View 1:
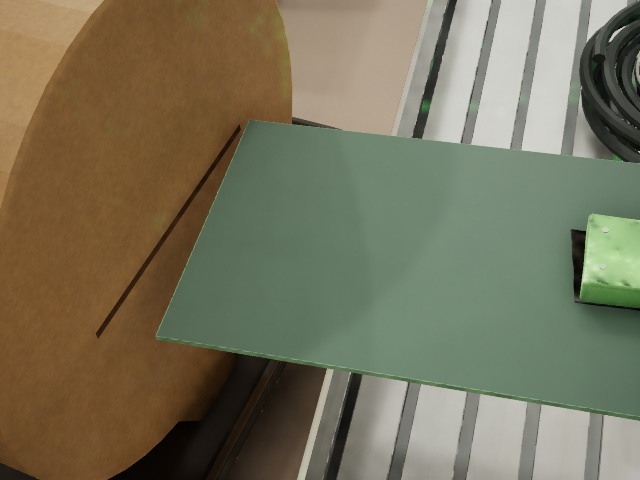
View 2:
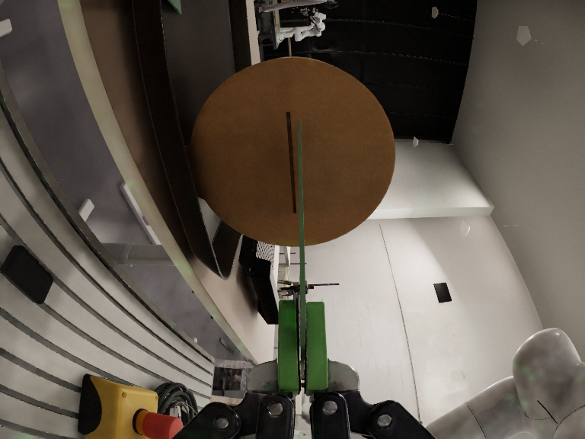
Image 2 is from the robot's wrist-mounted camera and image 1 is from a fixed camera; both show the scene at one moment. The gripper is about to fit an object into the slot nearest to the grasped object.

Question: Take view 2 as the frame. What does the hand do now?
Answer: Swing the object's tail end 10° towards the camera, pivoting on its leading end. Roll it 2° counterclockwise, as seen from its tail end. Move the object 5.8 mm left. Then slide it straight in.
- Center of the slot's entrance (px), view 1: (174, 223)
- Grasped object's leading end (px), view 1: (206, 219)
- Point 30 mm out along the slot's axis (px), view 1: (269, 253)
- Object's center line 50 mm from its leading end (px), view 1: (386, 244)
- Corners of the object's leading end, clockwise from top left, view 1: (248, 119), (249, 123), (156, 339), (155, 335)
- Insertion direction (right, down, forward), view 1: [-0.91, -0.28, 0.32]
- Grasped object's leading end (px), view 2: (299, 173)
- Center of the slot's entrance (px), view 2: (291, 166)
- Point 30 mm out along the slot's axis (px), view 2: (290, 186)
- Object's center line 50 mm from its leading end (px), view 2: (300, 228)
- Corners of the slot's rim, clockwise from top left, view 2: (286, 111), (289, 111), (296, 213), (293, 213)
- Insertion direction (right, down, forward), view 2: [0.03, -0.58, 0.81]
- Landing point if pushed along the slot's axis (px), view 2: (299, 166)
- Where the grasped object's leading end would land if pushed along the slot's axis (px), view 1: (170, 208)
